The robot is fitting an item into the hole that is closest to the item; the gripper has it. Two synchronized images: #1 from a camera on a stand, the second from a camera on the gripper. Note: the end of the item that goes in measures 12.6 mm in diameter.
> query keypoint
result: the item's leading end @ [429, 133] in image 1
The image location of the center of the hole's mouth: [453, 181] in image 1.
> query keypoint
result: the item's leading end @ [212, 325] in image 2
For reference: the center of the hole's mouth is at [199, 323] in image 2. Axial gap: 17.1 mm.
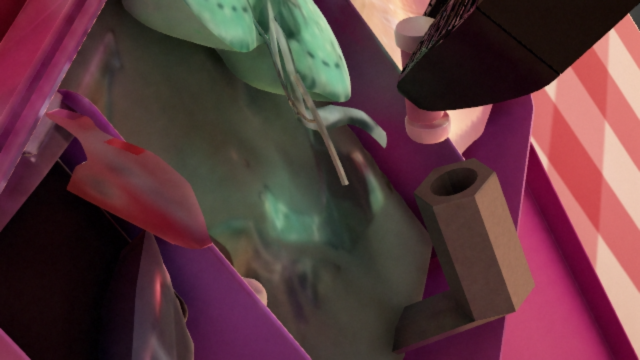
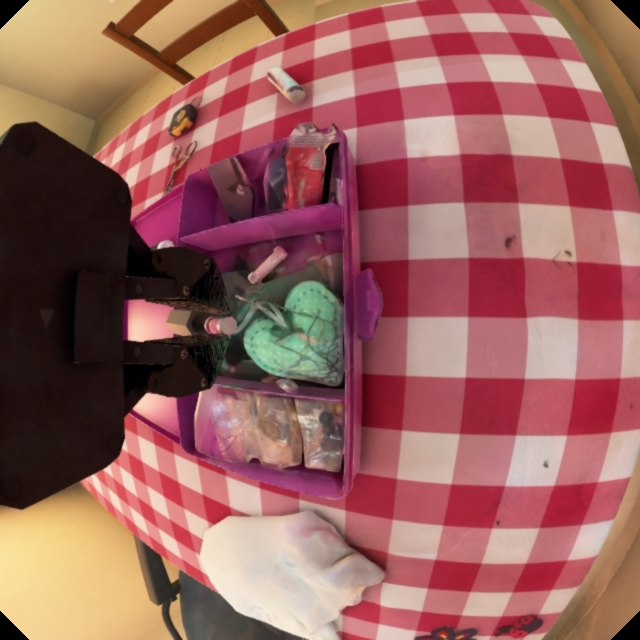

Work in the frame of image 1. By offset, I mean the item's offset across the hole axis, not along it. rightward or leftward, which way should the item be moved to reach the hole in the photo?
rightward
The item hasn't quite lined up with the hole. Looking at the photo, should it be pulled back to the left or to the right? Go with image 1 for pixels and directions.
It should be pulled back to the right.
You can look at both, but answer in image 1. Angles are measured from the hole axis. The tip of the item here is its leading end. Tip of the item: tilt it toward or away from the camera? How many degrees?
Toward, 5.6°
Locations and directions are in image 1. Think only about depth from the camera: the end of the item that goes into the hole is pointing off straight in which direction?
Away from the camera
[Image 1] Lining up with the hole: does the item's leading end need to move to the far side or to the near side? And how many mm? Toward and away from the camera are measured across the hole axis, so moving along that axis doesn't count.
near side, 0.4 mm
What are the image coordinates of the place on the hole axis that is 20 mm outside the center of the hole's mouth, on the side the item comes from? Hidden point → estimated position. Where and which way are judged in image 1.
[432, 122]
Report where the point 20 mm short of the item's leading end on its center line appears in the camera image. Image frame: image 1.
[425, 70]
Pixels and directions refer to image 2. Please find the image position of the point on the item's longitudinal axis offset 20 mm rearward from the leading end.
[219, 326]
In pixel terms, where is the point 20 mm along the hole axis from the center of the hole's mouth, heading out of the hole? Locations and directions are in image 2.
[212, 325]
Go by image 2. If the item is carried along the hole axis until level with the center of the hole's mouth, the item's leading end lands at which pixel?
[201, 323]
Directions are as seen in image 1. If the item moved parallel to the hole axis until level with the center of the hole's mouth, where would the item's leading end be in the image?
[447, 183]
